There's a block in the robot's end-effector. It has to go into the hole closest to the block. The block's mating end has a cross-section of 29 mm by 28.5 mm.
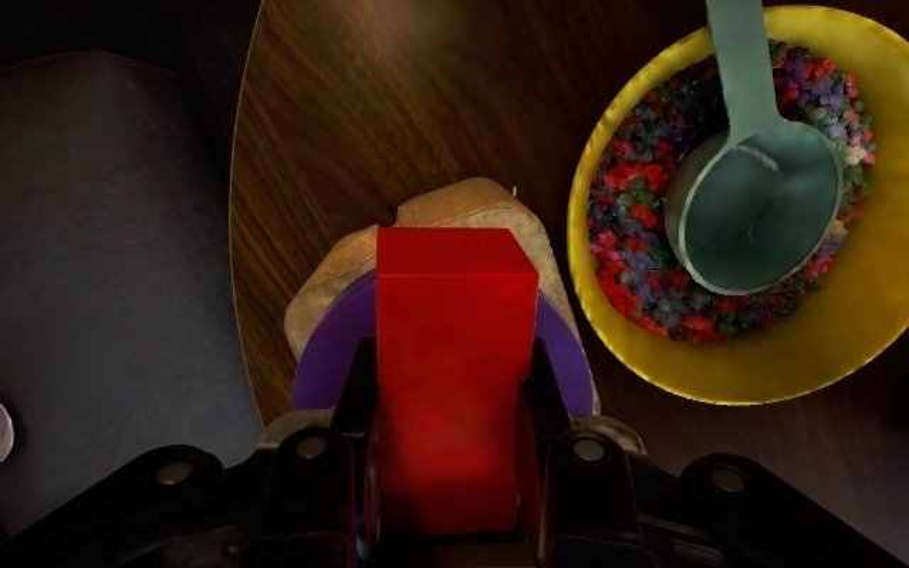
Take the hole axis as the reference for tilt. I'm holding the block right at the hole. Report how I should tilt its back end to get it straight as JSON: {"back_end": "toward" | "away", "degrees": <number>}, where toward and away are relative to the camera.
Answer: {"back_end": "away", "degrees": 7}

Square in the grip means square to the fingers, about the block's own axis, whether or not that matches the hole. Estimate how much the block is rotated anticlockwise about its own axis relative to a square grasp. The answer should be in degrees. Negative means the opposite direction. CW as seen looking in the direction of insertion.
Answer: 6

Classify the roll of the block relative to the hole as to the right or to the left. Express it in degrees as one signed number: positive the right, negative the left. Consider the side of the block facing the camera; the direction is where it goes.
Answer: 4

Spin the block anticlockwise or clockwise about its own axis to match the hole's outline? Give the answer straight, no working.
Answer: Clockwise

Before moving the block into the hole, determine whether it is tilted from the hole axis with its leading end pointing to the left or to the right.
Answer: Left

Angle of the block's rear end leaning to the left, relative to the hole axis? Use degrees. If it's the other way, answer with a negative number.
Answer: -2
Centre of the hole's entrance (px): (450, 498)
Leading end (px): (442, 489)
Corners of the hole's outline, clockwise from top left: (386, 462), (511, 460), (531, 543), (374, 546)
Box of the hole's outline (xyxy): [374, 460, 531, 546]
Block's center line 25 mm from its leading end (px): (446, 397)
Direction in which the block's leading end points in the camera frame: [-0.04, 0.93, 0.37]
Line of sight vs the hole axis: 56 degrees
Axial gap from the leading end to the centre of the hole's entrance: 2.5 mm
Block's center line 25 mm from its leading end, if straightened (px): (442, 390)
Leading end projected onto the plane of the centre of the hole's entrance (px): (442, 498)
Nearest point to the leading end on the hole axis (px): (450, 489)
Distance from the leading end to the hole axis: 2.0 mm
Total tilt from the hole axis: 8 degrees
